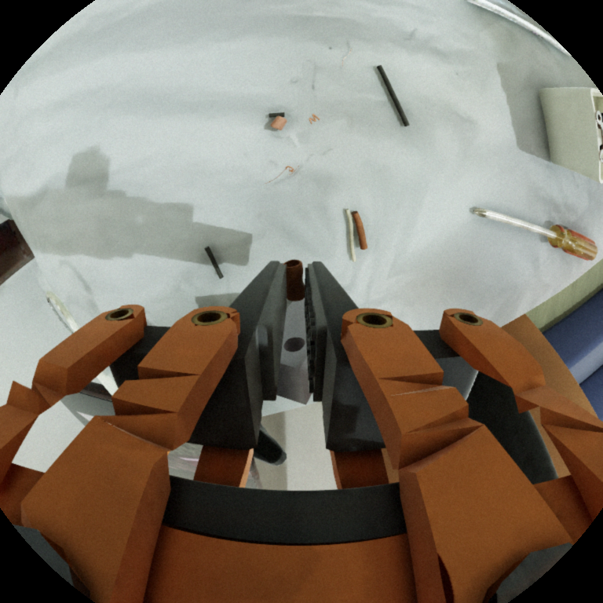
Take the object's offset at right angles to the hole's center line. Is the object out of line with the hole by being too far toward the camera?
No
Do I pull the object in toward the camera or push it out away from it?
Pull it in toward the camera, 4.2 mm.
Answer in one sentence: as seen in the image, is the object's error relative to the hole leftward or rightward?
Its error is rightward.
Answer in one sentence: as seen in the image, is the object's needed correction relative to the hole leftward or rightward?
Its needed correction is leftward.
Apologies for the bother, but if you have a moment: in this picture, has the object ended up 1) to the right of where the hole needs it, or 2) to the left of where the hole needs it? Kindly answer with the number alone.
1
